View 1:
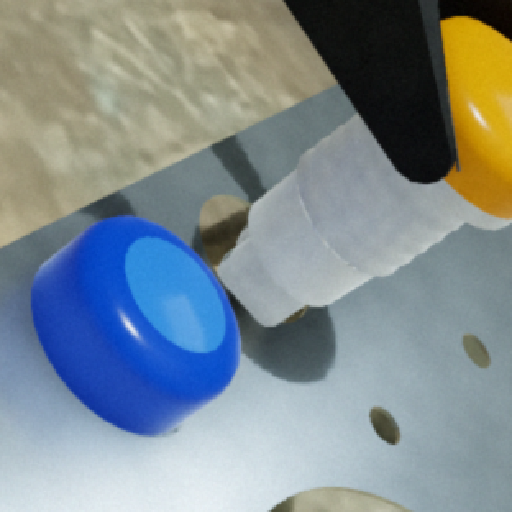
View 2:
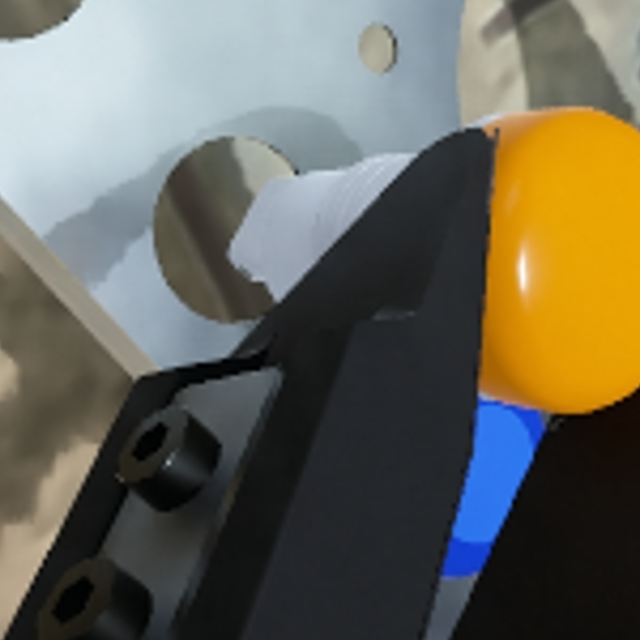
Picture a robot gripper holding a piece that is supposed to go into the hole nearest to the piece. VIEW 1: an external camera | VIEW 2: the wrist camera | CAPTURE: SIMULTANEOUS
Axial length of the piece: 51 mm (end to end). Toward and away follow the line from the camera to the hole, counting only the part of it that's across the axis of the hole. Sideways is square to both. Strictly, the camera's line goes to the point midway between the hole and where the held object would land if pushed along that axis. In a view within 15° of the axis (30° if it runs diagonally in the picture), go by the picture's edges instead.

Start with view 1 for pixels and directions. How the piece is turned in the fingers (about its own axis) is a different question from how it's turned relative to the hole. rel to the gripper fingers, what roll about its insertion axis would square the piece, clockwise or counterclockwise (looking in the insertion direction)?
clockwise
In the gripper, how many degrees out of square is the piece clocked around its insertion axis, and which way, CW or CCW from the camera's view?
10° CCW
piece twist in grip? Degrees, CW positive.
-10°
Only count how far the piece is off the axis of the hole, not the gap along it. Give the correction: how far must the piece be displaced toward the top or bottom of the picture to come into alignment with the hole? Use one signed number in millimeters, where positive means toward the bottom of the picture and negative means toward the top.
-2 mm
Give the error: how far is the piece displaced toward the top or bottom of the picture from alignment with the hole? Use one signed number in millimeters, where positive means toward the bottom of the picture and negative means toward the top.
+2 mm
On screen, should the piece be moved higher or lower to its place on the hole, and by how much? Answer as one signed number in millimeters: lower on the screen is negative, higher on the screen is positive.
+2 mm
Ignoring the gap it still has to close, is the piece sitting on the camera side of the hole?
Yes
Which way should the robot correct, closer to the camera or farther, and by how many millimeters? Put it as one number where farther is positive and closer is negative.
+6 mm
